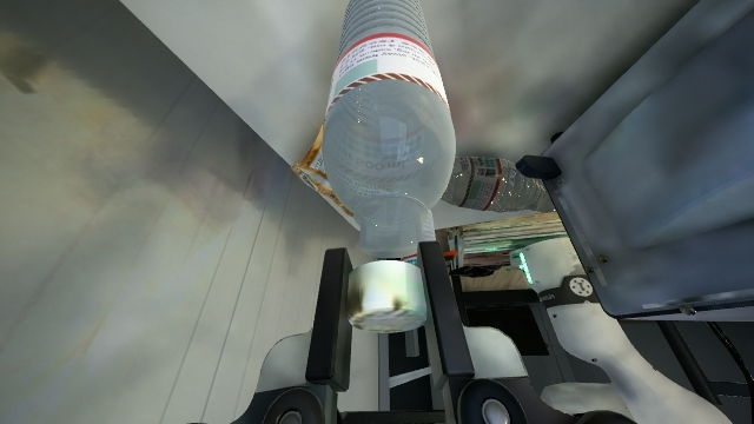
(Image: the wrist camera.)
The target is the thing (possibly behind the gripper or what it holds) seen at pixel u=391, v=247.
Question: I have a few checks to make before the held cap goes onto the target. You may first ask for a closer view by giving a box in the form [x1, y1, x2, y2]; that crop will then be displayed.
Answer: [310, 220, 460, 370]
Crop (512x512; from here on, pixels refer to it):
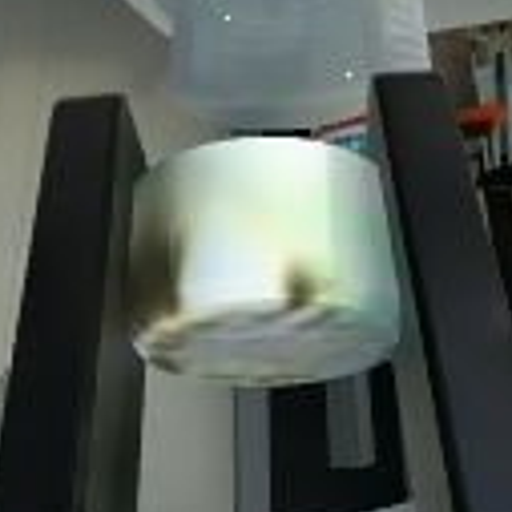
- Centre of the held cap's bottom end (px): [261, 204]
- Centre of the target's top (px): [278, 93]
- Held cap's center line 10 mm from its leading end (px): [265, 302]
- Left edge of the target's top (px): [169, 95]
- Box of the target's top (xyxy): [170, 46, 389, 130]
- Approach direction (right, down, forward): [0.00, -0.86, 0.51]
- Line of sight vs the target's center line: 68 degrees
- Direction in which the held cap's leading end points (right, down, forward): [-0.01, -0.73, 0.68]
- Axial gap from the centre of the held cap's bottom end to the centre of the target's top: 1.17 cm
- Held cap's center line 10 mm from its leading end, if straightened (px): [263, 308]
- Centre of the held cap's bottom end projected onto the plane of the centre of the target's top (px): [259, 99]
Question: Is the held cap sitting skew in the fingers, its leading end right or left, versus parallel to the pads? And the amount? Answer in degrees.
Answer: 0 degrees
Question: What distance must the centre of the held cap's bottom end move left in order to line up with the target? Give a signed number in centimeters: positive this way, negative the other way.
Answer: -0.22
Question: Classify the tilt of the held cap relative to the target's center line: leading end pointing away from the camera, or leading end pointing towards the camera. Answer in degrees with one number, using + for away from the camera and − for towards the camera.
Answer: 12
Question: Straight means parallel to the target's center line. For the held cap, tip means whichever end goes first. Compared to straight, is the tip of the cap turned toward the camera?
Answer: No
